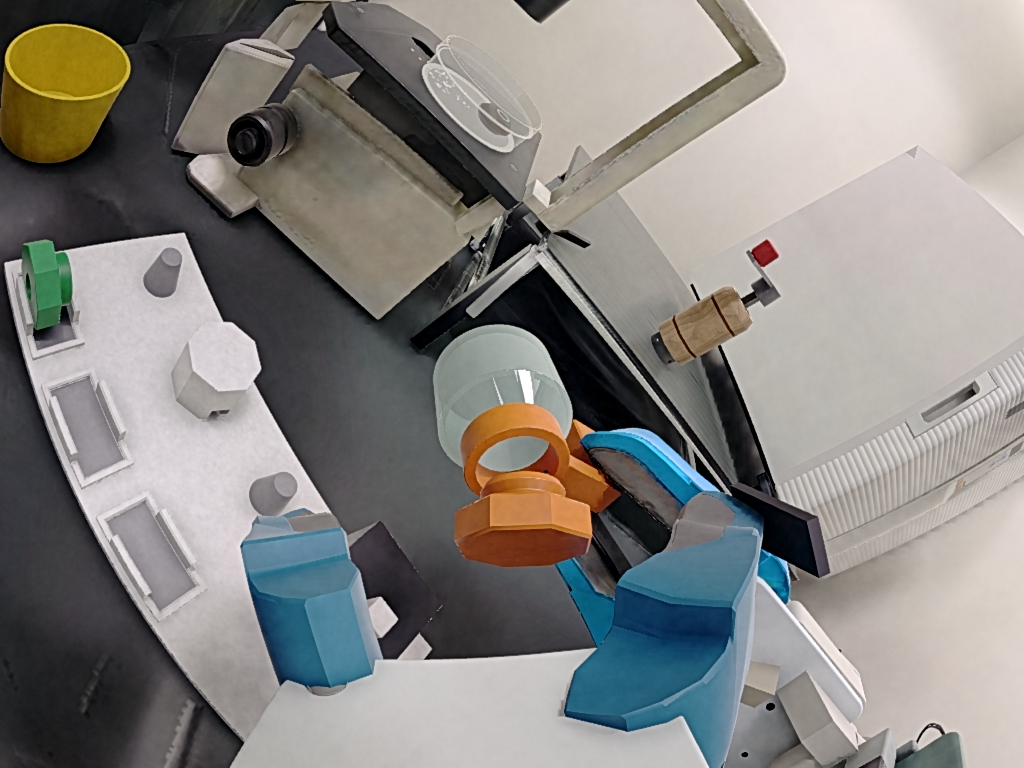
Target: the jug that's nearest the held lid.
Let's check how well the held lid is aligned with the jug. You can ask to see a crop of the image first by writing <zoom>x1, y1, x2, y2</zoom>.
<zoom>420, 410, 600, 590</zoom>
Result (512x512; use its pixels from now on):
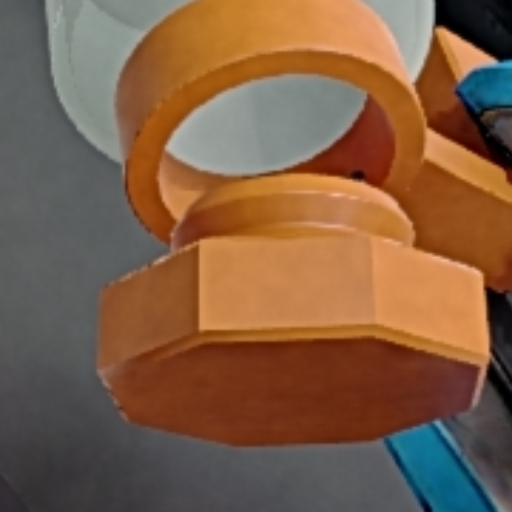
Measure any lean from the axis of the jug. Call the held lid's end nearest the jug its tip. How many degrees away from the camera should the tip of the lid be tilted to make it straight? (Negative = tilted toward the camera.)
16°
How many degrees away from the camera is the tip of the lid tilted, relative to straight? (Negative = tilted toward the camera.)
-16°
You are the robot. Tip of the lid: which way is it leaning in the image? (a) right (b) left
a
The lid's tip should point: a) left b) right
a
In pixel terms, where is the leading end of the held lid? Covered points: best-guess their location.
[291, 223]
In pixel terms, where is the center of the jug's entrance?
[278, 165]
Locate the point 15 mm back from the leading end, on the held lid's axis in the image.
[294, 335]
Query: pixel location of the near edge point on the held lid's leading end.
[270, 172]
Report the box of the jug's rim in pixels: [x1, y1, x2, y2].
[157, 75, 395, 246]
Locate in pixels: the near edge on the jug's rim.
[255, 80]
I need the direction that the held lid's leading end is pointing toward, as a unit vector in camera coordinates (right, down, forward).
[-0.01, -0.80, 0.60]
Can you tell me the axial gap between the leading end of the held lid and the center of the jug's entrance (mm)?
10.1
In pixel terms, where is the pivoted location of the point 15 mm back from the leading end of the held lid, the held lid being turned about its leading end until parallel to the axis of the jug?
[317, 315]
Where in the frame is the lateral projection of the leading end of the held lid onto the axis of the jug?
[294, 222]
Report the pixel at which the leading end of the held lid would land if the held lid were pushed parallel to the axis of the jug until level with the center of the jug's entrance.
[276, 166]
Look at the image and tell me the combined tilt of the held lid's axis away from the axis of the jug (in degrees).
20
